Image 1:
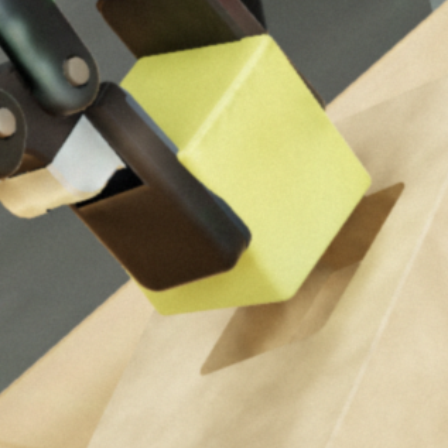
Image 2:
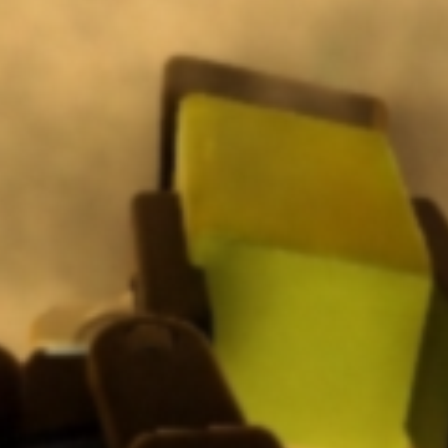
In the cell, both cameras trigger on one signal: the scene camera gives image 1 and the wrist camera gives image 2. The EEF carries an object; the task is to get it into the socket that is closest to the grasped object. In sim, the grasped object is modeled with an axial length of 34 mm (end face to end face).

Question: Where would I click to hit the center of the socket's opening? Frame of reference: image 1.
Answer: (301, 279)
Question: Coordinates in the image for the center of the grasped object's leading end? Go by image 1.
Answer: (266, 249)
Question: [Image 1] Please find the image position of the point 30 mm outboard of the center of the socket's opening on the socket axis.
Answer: (177, 165)
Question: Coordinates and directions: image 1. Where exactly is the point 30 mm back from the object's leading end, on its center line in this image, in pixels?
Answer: (173, 120)
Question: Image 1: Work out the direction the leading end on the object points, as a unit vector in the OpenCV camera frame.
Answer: [0.53, 0.69, 0.50]
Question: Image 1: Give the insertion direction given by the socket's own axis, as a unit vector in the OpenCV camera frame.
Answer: [0.70, 0.62, 0.35]
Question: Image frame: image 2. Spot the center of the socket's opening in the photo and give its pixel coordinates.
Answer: (269, 183)
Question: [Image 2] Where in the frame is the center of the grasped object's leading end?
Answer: (274, 200)
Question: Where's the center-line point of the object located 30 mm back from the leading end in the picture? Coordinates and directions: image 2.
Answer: (302, 335)
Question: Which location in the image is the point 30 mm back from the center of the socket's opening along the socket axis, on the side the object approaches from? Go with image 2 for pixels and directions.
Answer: (291, 259)
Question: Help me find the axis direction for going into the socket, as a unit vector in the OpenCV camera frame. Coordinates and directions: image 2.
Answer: [0.08, -0.28, 0.96]
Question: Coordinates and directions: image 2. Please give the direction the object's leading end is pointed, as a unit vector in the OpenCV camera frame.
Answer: [0.05, -0.50, 0.87]
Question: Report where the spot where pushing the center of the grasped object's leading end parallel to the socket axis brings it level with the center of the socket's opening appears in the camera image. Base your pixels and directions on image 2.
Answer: (269, 182)
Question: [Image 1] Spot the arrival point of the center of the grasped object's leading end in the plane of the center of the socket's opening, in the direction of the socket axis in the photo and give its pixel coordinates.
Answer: (300, 280)
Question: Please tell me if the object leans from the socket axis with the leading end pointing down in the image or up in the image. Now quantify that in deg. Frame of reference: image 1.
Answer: Down, 10°
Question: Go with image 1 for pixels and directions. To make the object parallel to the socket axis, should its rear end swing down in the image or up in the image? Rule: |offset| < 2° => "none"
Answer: Down
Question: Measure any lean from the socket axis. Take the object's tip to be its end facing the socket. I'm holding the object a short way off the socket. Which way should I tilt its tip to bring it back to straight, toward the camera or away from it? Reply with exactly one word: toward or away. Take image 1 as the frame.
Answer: toward
